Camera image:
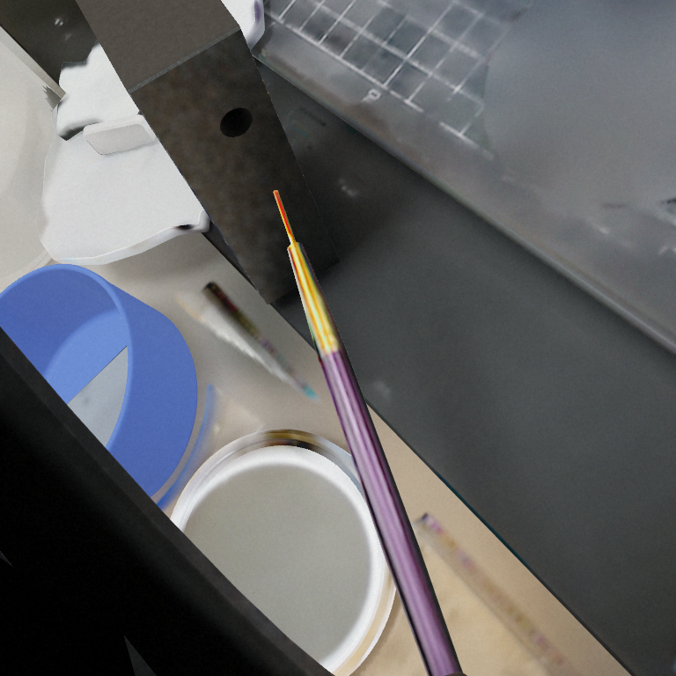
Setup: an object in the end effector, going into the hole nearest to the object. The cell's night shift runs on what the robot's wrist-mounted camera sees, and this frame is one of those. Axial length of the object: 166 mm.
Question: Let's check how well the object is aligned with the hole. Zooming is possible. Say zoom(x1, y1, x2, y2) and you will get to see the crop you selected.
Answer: zoom(160, 90, 410, 340)
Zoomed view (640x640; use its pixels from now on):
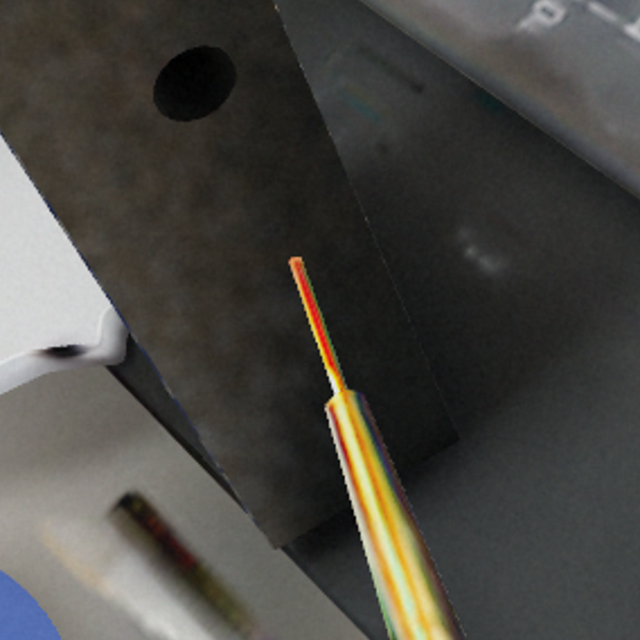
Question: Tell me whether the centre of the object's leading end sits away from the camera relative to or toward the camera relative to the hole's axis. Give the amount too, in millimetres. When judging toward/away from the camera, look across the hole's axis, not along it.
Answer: away, 7.9 mm
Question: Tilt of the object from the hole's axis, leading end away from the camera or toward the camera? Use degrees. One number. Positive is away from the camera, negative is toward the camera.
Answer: -8.2
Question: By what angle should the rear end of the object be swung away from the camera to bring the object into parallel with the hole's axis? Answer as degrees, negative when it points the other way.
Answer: -8.2
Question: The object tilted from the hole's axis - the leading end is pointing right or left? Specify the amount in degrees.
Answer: right, 12.1°
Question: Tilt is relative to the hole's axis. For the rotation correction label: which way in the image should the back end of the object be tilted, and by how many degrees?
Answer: Right, 12.1°
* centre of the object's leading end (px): (295, 260)
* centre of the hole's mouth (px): (194, 84)
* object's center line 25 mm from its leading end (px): (391, 534)
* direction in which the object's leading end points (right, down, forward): [-0.32, -0.89, 0.34]
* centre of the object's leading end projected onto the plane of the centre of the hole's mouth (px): (224, 151)
